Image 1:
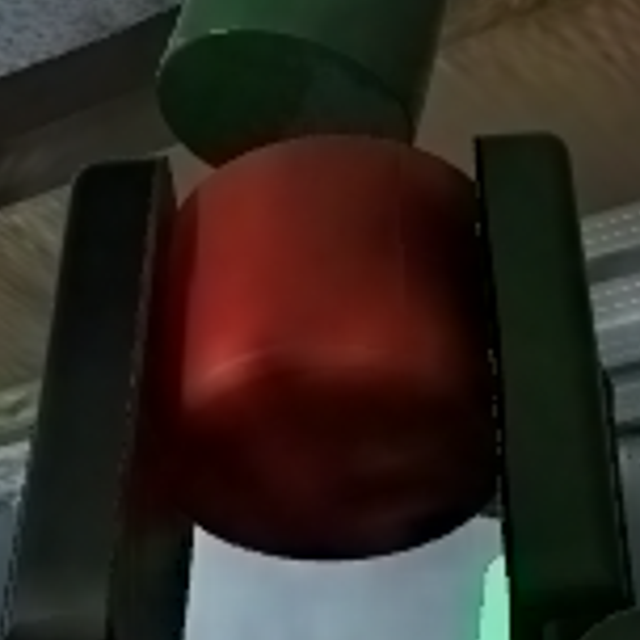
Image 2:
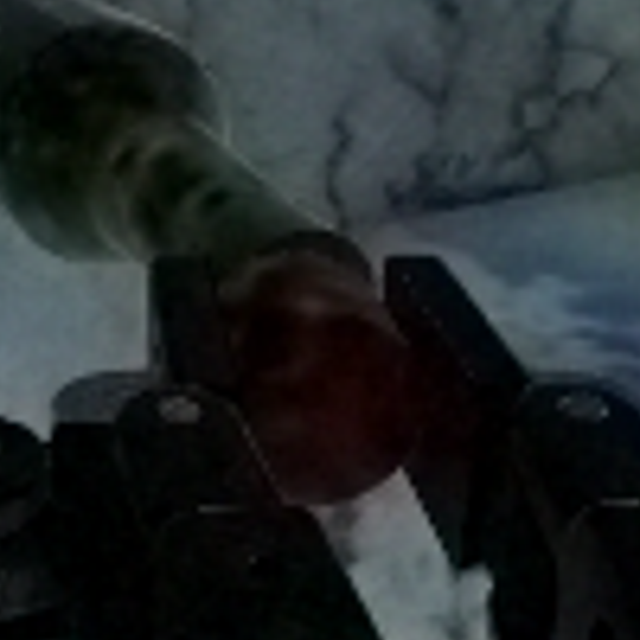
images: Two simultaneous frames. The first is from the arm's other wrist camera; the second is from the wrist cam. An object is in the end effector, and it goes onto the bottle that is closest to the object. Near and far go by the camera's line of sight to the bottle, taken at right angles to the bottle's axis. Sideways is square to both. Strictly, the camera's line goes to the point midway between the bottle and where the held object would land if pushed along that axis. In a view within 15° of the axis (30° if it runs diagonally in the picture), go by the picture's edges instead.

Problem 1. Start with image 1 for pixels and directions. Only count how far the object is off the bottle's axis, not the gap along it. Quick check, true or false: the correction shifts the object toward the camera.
False
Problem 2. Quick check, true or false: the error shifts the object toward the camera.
True
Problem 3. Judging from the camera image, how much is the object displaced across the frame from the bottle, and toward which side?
6.7 mm toward the right
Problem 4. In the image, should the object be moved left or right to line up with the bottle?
Left
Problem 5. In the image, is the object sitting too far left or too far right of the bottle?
Right
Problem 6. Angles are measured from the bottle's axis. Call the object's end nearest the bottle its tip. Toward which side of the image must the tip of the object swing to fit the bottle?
Right
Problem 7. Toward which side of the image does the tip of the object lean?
Left
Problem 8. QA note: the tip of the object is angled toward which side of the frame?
Left
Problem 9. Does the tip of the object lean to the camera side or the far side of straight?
It leans to the far side, by 7.5°.
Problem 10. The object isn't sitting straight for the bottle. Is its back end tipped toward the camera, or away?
Toward
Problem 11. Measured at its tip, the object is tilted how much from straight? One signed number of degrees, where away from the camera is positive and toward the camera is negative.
+7.5°
